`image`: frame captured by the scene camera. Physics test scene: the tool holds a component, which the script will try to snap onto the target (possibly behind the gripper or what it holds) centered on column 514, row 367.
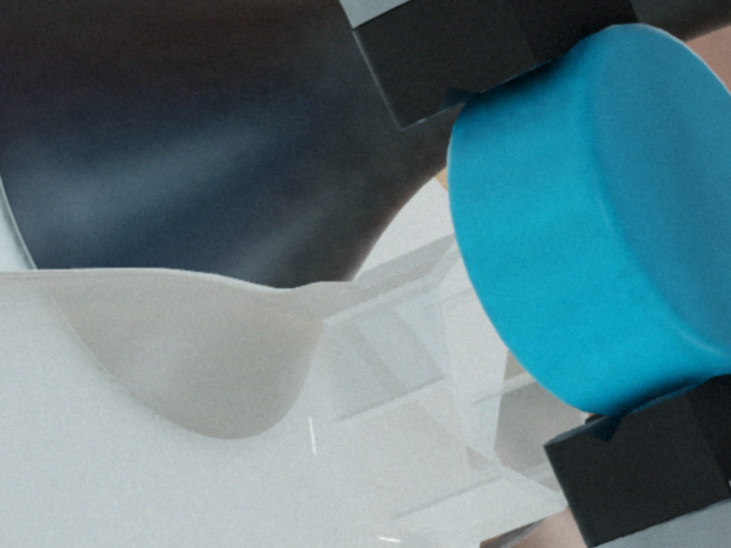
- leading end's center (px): (552, 250)
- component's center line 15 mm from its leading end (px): (695, 189)
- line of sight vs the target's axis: 64 deg
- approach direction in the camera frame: [-0.78, 0.33, 0.54]
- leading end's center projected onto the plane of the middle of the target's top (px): (504, 270)
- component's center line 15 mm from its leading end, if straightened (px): (701, 187)
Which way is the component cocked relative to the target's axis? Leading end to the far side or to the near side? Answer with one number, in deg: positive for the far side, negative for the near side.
5
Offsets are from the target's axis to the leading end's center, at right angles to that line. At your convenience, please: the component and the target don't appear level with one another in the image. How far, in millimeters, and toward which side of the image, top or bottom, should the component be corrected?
Toward the bottom, 8.1 mm
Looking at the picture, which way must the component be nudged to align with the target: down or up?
Down
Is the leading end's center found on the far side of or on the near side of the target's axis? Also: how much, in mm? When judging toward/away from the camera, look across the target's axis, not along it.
far side, 5.4 mm
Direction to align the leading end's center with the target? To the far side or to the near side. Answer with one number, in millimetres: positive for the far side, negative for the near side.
-5.4
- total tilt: 5 deg
